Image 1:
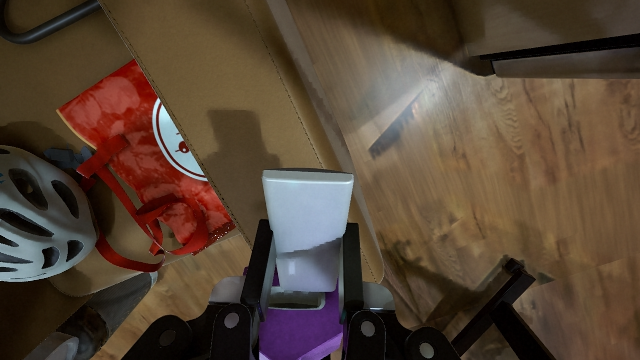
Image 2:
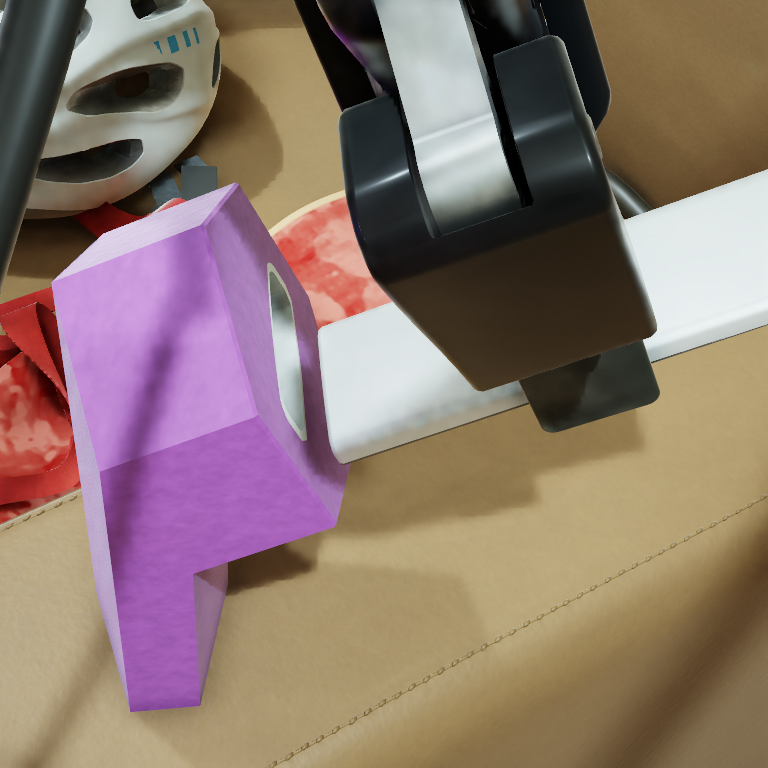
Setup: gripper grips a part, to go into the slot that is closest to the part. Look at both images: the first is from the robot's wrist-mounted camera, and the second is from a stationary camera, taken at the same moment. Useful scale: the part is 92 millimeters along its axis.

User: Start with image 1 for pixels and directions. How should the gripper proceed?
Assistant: Shift the part 11.2 mm to the left and 3.2 mm toward the viewer. Then slide it straight in.
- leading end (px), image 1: [308, 285]
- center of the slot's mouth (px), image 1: [289, 297]
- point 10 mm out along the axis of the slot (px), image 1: [288, 290]
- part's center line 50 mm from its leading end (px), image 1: [307, 239]
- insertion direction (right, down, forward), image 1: [-0.02, 0.70, 0.71]
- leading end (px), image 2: [327, 395]
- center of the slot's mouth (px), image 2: [286, 348]
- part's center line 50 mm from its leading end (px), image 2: [579, 309]
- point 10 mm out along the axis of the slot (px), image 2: [334, 331]
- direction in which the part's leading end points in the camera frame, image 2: [-0.93, 0.32, 0.20]
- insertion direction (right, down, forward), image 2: [-0.93, 0.32, 0.19]
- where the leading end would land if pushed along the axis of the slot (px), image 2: [301, 404]
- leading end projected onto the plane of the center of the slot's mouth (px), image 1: [308, 289]

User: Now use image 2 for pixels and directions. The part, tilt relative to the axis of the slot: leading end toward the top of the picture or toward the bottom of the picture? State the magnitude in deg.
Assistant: 0 degrees
